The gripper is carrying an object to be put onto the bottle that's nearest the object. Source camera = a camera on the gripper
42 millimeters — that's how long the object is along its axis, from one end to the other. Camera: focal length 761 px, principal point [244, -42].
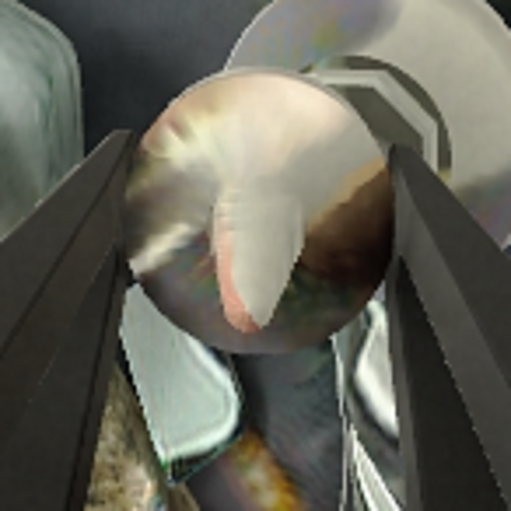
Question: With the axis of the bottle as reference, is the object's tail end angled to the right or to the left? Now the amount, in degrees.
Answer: Right, 15°
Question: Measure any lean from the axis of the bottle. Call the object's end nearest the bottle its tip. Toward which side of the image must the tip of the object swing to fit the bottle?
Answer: Right
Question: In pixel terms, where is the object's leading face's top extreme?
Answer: [260, 64]
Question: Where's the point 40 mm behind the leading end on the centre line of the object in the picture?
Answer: [248, 304]
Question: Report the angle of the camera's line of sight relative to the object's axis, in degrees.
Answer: 16°
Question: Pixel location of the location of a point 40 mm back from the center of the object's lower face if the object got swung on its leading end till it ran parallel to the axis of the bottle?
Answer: [147, 292]
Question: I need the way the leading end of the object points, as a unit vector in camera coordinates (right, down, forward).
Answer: [0.05, 0.02, 1.00]
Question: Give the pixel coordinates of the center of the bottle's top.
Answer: [341, 165]
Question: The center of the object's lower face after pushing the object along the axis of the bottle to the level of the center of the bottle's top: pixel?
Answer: [285, 165]
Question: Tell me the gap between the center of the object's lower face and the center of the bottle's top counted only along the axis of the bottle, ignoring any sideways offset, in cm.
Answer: 1.49 cm
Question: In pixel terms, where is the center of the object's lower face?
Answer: [260, 188]
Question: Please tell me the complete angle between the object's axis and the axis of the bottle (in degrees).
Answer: 15°
